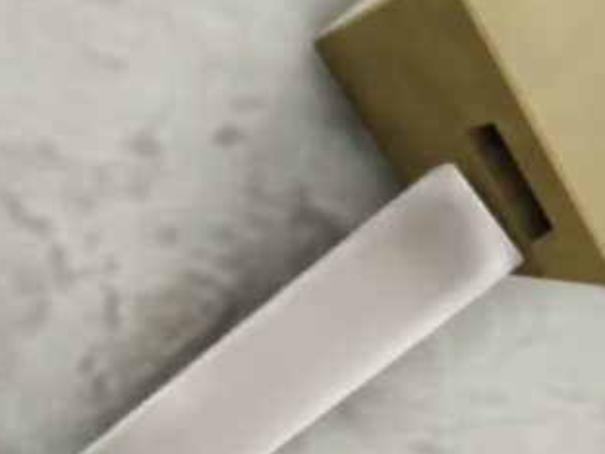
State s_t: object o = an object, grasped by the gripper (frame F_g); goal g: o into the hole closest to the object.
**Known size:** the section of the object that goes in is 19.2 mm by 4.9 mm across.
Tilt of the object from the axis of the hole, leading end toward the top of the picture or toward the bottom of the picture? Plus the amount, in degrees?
up, 0.2°

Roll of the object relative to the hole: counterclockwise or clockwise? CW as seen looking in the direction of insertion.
counterclockwise

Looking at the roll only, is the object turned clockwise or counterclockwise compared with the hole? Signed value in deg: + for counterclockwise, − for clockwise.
8.2

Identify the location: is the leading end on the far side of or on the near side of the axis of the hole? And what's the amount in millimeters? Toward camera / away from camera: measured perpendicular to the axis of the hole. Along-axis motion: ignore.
far side, 8.0 mm

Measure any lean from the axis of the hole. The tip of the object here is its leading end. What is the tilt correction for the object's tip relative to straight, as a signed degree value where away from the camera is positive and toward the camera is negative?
+4.4°

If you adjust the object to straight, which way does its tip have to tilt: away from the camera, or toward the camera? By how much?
Away from the camera, 4.4 degrees
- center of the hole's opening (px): (514, 188)
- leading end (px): (482, 211)
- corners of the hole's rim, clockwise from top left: (464, 128), (494, 123), (565, 248), (532, 246)
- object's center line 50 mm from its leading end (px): (215, 420)
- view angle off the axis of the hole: 63.9°
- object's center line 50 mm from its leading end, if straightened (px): (215, 419)
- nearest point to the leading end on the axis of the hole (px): (506, 194)
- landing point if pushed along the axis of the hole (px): (490, 205)
